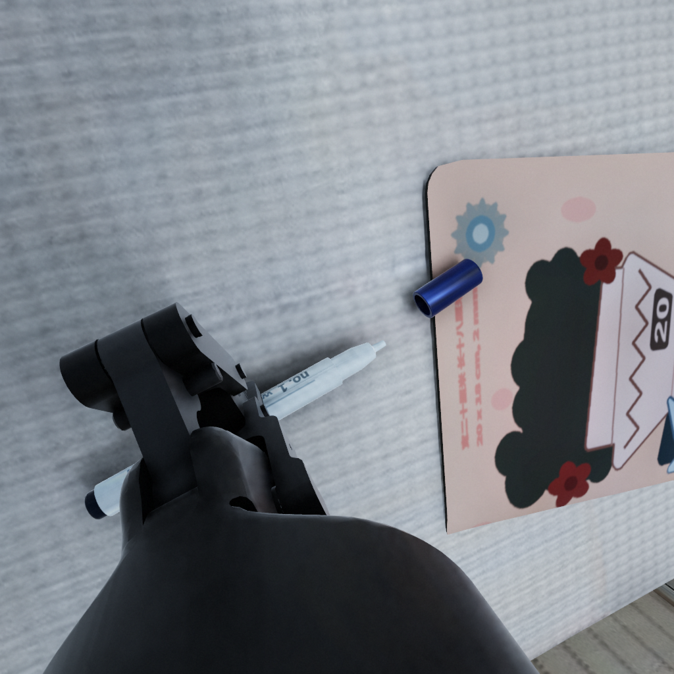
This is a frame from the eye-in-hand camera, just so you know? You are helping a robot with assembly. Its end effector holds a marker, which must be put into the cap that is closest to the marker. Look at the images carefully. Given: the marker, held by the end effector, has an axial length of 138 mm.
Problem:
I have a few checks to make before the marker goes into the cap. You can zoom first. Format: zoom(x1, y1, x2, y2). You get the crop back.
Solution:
zoom(330, 260, 480, 410)
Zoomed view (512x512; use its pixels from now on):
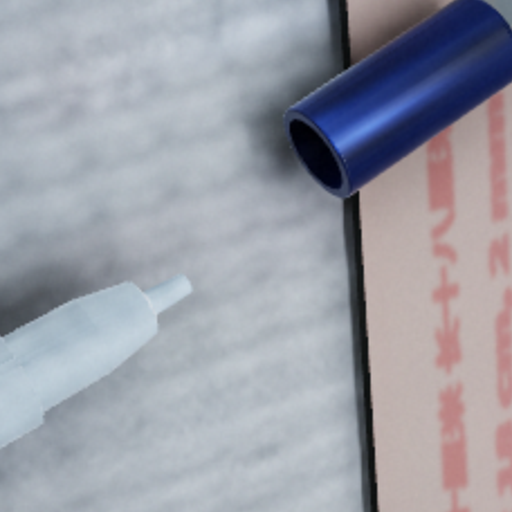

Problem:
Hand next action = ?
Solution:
Tilt the marker's back end 4.8° down in the image and 4.2° away from the camera, pivoting on its leading end. Move the marker 4.5 mm up in the image and 2.5 mm away from the camera. Then guide it straight in.

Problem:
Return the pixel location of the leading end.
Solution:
(186, 282)

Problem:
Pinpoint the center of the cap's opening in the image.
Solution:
(315, 154)

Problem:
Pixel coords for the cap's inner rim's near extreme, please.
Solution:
(327, 145)

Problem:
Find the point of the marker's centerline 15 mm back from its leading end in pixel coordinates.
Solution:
(91, 336)

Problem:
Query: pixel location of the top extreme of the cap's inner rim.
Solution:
(291, 120)

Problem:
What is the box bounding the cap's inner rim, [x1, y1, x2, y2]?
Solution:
[289, 119, 342, 189]

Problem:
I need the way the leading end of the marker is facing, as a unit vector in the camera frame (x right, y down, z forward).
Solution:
[0.86, -0.47, 0.21]

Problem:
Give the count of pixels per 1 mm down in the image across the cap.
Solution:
7.2

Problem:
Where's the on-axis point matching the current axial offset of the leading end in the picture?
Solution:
(163, 257)

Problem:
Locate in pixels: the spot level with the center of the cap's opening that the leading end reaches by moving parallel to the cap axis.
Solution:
(339, 177)

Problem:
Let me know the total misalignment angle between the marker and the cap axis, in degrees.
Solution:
6.4
